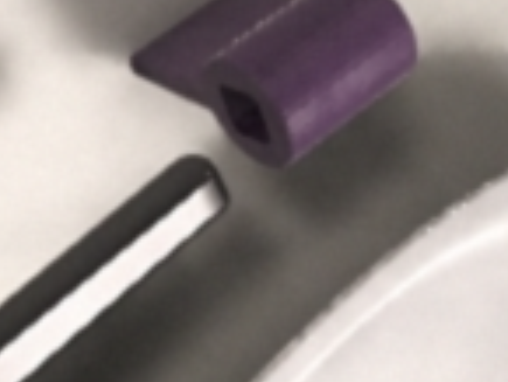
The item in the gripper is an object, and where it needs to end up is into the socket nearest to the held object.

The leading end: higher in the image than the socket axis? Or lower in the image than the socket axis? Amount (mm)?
4.7 mm lower
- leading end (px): (214, 172)
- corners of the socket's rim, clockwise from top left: (216, 82), (256, 97), (274, 148), (234, 131)
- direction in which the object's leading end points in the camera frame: [0.76, -0.61, 0.21]
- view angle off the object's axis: 71°
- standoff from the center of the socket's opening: 11.3 mm
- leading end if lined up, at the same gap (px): (194, 151)
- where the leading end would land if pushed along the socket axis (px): (265, 135)
